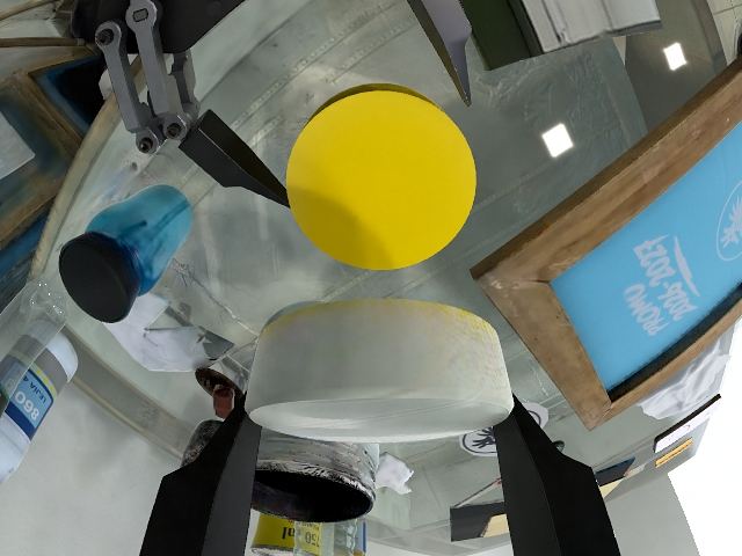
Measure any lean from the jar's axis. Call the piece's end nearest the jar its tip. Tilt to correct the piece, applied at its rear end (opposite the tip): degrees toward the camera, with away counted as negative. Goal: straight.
23°

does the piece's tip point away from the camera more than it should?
no

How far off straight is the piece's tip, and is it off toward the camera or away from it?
23°, toward the camera

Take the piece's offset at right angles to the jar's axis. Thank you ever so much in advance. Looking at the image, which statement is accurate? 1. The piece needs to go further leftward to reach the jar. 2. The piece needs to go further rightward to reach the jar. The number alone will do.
2

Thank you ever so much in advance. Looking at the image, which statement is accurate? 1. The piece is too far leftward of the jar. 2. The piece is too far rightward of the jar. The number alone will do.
1

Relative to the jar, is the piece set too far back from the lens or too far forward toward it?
Too far back from the lens, 30.5 mm.
